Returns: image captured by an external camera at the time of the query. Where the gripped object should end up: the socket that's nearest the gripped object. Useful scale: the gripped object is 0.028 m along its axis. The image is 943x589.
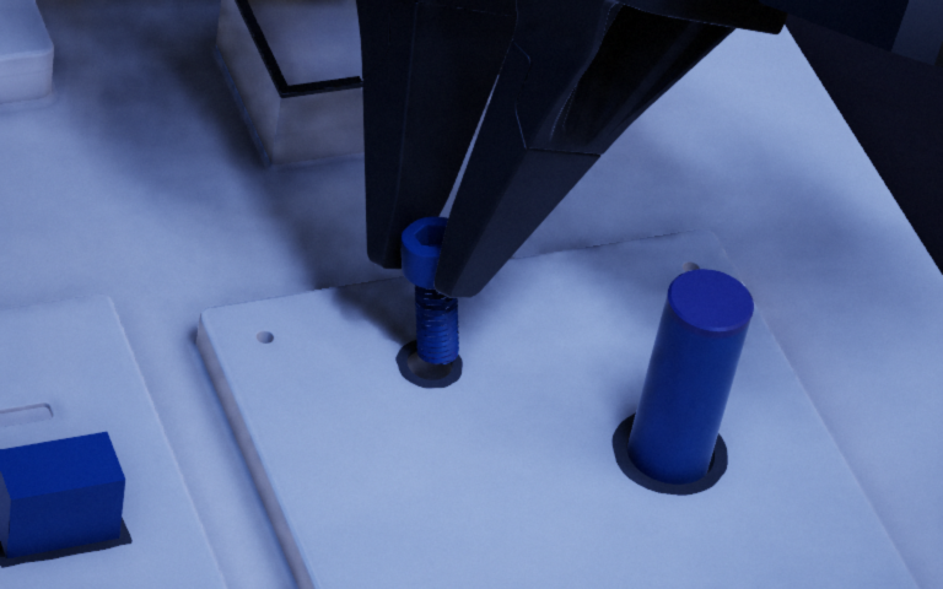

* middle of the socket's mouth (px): (429, 363)
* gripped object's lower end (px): (438, 353)
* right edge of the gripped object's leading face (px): (459, 354)
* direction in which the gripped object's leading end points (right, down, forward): [0.02, 0.79, 0.62]
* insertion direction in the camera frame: [-0.14, 0.70, 0.70]
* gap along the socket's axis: 1 mm
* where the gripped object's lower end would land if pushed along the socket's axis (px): (437, 358)
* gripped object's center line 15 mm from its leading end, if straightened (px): (449, 298)

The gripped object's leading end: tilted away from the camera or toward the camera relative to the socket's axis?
toward

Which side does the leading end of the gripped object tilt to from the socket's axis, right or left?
right

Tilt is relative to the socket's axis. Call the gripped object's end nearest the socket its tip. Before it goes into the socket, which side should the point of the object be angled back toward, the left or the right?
It should be angled back toward the left.

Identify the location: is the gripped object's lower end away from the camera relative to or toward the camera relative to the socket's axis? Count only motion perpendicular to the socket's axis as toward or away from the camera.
away

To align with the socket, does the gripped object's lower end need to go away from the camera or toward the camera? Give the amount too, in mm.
2 mm toward
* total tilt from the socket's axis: 11 degrees
